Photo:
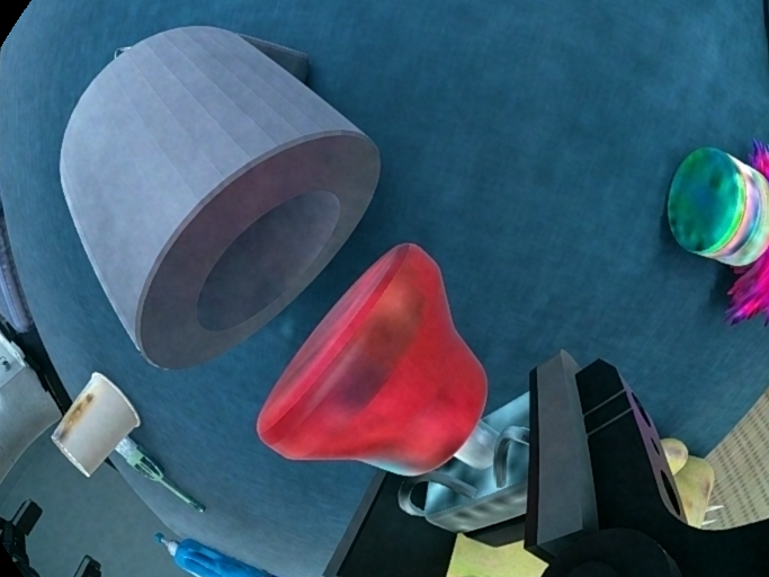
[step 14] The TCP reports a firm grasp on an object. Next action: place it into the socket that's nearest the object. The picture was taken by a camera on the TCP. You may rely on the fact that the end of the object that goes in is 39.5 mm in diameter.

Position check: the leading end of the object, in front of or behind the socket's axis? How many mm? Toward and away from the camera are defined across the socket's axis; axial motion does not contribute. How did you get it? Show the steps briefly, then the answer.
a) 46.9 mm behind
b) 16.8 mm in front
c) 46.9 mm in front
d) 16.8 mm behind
Leading end at [324, 330], socket at [272, 265]
Gap along the axis ≈ 20.7 mm
Pushed straight in, it lands at [244, 243]
Its miss has a component of 34.7 px toward the viewer
Scale that way ≈ 2.07 px/mm
Offset = 34.7 / 2.07 = 16.8 mm
Answer: b
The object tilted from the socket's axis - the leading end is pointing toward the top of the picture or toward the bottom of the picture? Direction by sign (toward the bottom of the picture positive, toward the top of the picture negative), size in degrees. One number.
6
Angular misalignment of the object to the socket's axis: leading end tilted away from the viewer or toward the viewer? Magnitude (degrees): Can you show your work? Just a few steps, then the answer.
If it were straight, the object would be seen about 82° from end-on
It's seen about 96° from end-on
Its rear end leans 96 - 82 = 14° away from the viewer, so its leading end points toward the viewer
Answer: Toward, 14 degrees
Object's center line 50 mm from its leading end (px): [518, 471]
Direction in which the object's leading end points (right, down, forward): [-0.72, -0.65, -0.26]
